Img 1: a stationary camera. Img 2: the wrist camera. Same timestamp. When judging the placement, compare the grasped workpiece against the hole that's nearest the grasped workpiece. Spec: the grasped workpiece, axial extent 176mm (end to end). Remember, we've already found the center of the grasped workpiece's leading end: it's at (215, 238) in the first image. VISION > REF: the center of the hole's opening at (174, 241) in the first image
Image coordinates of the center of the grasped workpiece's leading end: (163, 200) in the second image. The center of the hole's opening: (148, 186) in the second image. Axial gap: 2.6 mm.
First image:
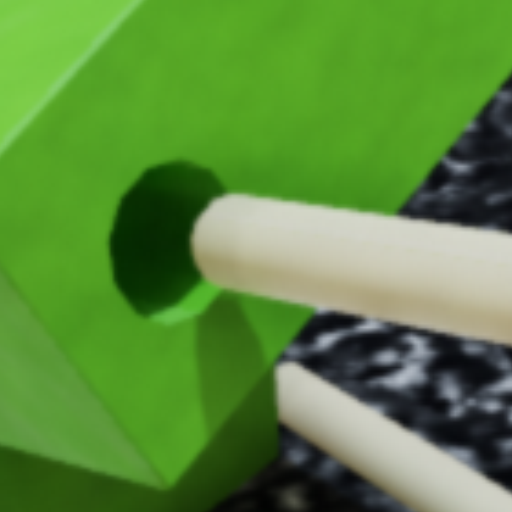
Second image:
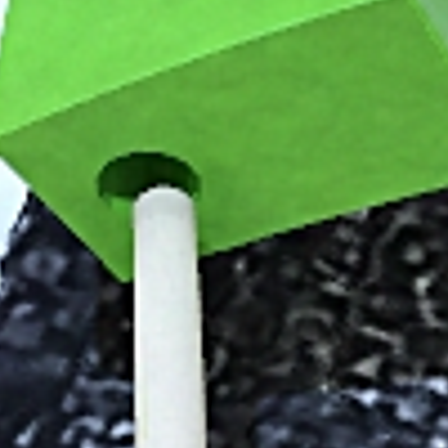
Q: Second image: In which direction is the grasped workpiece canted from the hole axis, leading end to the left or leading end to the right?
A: Left
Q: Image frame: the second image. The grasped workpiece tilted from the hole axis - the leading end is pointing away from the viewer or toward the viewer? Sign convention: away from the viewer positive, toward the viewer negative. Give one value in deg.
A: -2
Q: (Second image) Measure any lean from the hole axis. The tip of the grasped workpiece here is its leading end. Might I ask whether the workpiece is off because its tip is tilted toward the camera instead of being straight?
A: Yes
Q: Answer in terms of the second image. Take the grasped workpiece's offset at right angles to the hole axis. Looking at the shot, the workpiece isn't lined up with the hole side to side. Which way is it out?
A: Right
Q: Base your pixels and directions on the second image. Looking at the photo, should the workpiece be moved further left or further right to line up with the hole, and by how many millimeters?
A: Further left, 2 mm
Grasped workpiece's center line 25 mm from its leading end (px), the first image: (456, 280)
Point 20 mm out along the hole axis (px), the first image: (345, 271)
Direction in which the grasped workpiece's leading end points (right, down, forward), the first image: [-0.74, -0.11, 0.67]
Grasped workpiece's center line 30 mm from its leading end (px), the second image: (169, 378)
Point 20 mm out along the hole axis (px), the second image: (137, 296)
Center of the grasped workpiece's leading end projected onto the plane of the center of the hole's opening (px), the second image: (164, 186)
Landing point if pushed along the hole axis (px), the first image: (194, 235)
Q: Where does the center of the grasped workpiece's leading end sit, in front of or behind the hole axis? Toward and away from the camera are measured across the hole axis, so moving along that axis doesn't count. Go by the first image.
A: Behind
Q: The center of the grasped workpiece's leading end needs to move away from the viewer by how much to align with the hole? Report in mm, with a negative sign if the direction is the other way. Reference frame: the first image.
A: -2
